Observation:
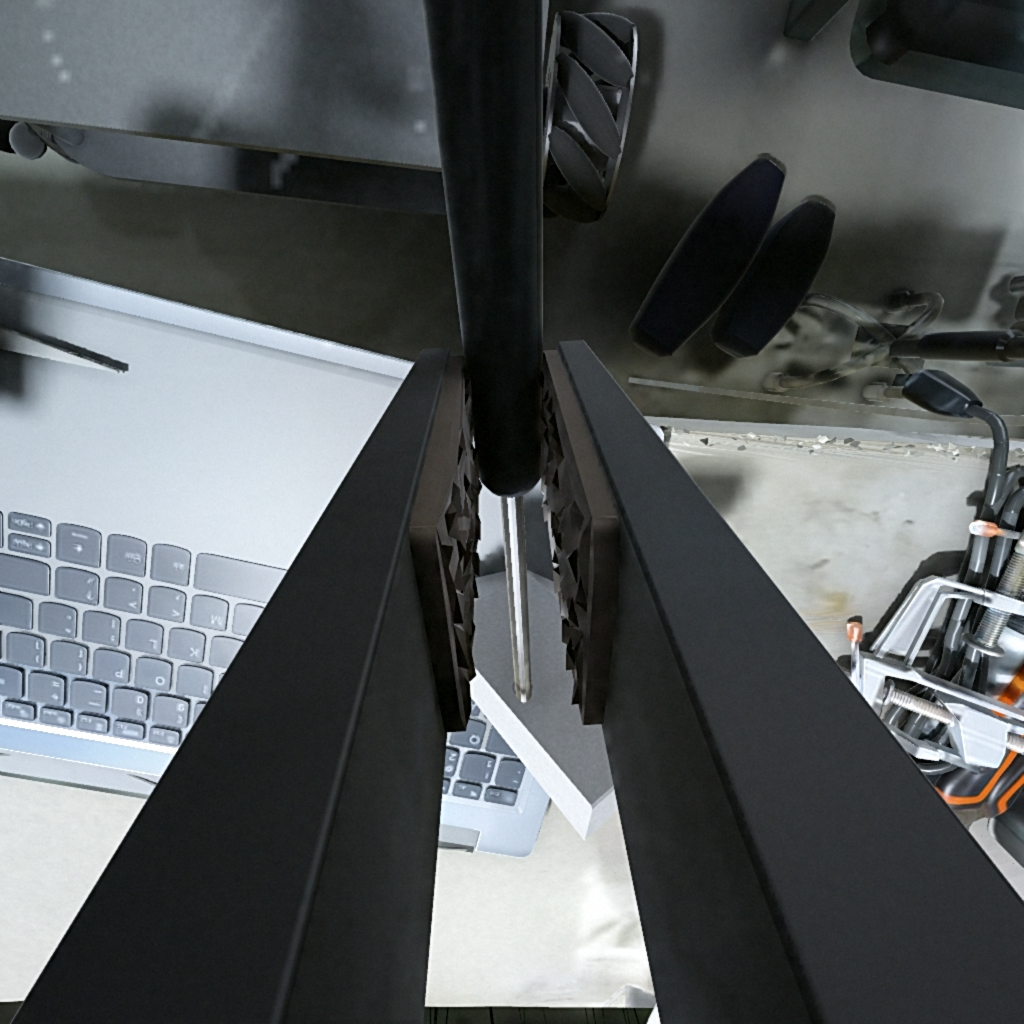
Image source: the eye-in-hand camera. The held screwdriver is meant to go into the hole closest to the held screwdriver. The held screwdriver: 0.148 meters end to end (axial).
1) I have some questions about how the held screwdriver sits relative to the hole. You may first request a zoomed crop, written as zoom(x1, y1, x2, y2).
zoom(440, 630, 600, 790)
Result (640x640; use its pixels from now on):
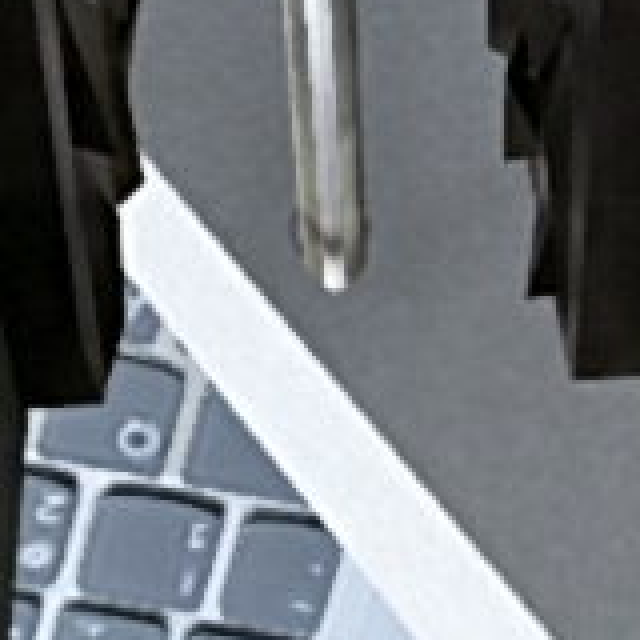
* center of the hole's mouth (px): [329, 232]
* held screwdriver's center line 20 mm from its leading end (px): [327, 121]
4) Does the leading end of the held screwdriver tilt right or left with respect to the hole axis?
right
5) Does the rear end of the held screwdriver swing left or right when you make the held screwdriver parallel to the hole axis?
right
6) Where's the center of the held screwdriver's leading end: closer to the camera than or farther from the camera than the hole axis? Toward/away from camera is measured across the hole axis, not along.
closer
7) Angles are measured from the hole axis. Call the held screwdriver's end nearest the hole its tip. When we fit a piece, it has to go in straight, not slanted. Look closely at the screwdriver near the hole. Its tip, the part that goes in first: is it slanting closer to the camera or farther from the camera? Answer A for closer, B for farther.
B
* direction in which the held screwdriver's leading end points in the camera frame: [0.05, 0.76, 0.64]
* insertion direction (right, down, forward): [-0.03, 0.81, 0.58]
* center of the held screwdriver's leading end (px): [338, 295]
